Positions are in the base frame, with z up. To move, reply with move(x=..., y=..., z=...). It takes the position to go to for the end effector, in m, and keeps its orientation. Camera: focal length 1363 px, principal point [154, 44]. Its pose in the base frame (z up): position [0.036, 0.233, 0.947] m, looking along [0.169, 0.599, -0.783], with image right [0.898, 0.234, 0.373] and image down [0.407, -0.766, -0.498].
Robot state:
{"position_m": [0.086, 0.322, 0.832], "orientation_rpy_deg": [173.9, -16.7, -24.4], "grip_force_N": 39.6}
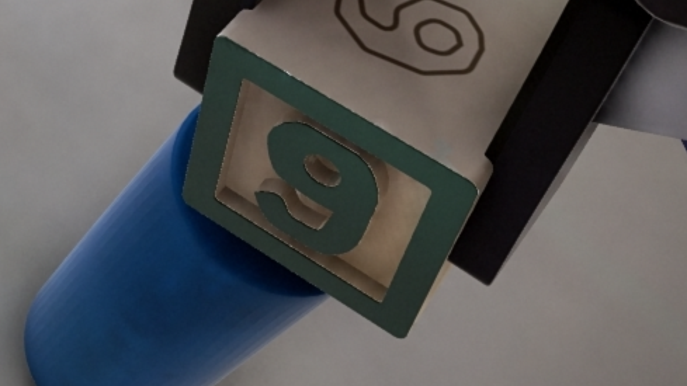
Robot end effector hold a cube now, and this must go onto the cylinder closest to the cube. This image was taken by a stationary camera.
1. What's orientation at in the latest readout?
[173.9, -16.7, -24.4]

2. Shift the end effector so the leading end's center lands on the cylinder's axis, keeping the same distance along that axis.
move(x=0.080, y=0.323, z=0.832)

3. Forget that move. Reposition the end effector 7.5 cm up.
move(x=0.086, y=0.322, z=0.907)
